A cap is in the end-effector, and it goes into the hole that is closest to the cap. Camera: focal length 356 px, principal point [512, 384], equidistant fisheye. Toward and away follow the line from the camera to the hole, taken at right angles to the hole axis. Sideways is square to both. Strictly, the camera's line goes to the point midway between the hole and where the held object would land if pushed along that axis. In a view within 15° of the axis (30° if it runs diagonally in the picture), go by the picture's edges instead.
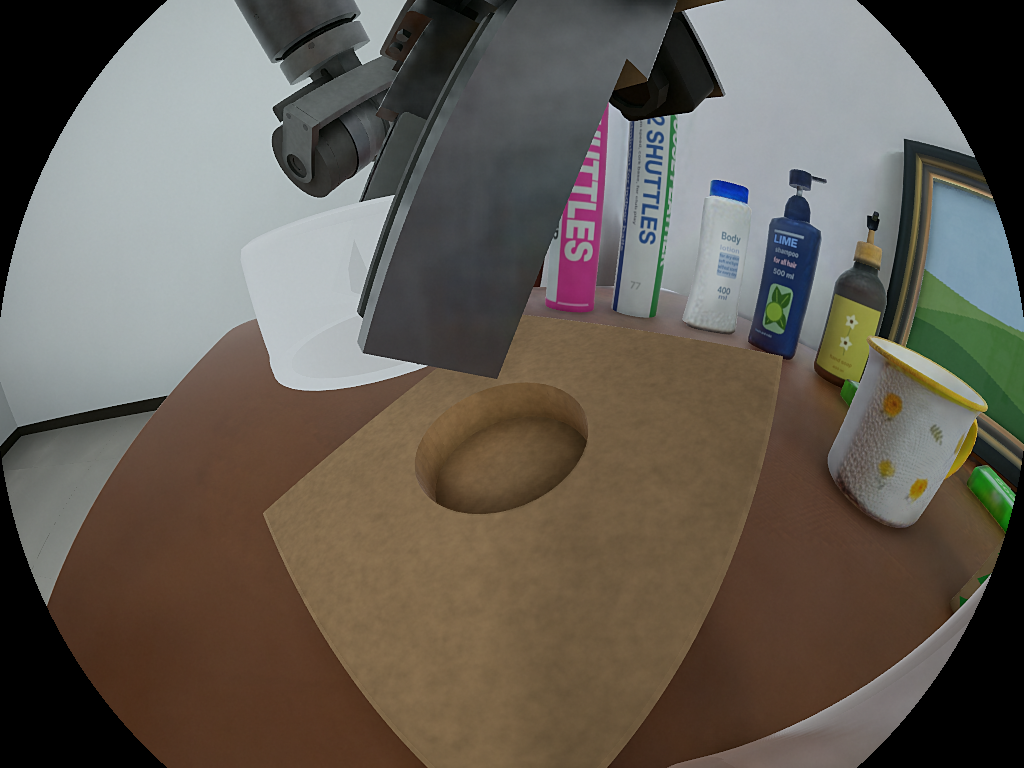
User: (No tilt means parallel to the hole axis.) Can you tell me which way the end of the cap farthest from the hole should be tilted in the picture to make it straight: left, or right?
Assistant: Left

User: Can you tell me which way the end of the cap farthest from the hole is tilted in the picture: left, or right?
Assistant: Right

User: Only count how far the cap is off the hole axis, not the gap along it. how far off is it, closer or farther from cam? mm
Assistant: closer, 2 mm

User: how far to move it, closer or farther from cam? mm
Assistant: farther, 2 mm

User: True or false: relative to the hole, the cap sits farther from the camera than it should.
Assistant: False

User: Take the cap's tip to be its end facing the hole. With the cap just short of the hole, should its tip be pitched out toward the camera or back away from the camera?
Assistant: Back away from the camera

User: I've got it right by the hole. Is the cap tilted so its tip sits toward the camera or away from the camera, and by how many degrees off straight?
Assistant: Tip toward the camera, 2°

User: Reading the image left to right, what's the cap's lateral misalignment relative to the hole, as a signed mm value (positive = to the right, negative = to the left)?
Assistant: -11 mm
